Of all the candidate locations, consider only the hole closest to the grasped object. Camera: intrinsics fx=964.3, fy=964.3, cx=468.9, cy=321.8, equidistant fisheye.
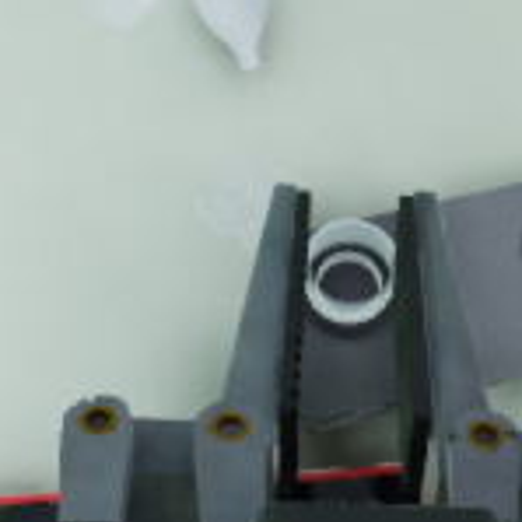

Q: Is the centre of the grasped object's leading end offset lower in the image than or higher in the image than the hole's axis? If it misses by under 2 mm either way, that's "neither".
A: neither
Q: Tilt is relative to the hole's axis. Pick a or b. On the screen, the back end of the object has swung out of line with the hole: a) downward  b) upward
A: b
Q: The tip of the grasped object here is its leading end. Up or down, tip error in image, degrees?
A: Down 5°
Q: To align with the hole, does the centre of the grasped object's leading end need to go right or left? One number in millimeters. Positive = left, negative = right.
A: -0.2
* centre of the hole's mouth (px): [348, 292]
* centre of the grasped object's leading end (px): [348, 290]
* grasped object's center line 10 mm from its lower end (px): [349, 275]
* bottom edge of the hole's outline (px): [347, 340]
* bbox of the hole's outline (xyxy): [300, 245, 397, 340]
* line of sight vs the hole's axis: 13°
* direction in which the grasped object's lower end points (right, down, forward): [-0.16, 0.28, 0.95]
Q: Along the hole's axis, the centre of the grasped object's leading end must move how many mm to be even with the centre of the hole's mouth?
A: Can't tell exactly from nearly end-on: probably 0 to 7 mm. A look from the side would help.
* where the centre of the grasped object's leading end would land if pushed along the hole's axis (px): [347, 292]
